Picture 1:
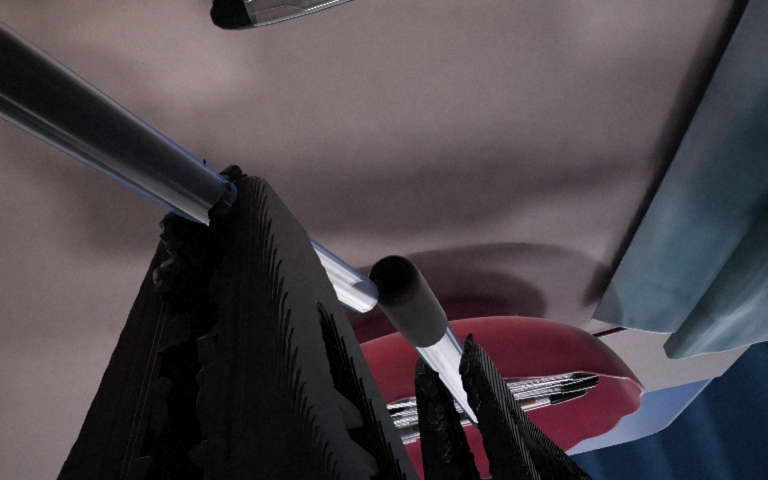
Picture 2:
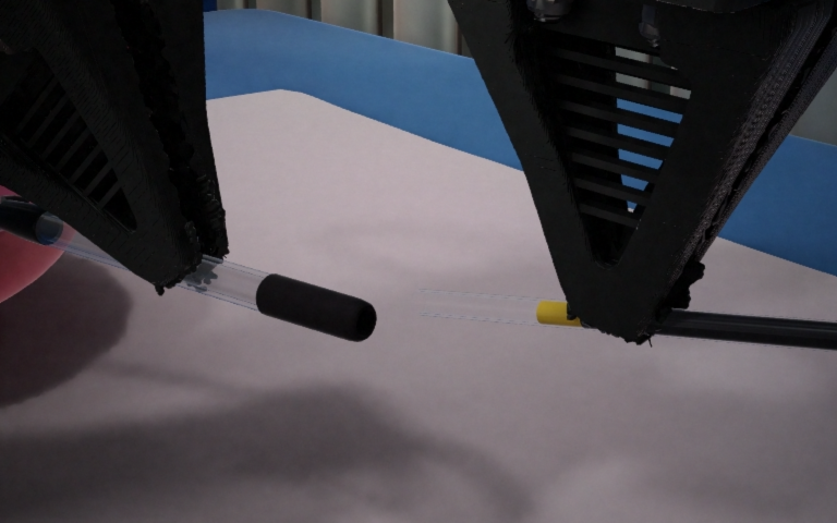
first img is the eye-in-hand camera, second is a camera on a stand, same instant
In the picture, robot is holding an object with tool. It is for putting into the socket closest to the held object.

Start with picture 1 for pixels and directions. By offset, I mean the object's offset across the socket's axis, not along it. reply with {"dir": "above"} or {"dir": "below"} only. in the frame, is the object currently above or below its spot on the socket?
{"dir": "below"}
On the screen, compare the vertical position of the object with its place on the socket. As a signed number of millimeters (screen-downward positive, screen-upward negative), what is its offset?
+8 mm
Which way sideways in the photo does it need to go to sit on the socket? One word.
right
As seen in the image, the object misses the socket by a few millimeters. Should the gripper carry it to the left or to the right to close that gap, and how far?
To the right, 2 mm
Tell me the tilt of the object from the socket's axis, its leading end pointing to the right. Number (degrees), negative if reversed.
-1
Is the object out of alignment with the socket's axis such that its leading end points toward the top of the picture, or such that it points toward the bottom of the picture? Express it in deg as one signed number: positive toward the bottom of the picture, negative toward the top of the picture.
-11
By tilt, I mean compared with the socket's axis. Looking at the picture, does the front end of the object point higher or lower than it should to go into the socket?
higher
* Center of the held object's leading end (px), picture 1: x=361, y=295
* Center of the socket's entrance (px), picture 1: x=391, y=277
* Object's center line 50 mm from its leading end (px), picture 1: x=235, y=217
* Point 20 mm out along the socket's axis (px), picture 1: x=357, y=228
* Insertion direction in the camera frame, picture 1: [0.27, 0.41, 0.87]
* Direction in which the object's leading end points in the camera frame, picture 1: [0.25, 0.23, 0.94]
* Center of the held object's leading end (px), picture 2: x=418, y=301
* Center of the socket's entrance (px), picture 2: x=364, y=322
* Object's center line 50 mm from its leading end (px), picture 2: x=626, y=318
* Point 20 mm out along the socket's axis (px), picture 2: x=438, y=348
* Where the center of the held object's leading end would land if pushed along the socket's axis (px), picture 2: x=375, y=287
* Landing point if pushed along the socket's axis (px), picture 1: x=381, y=320
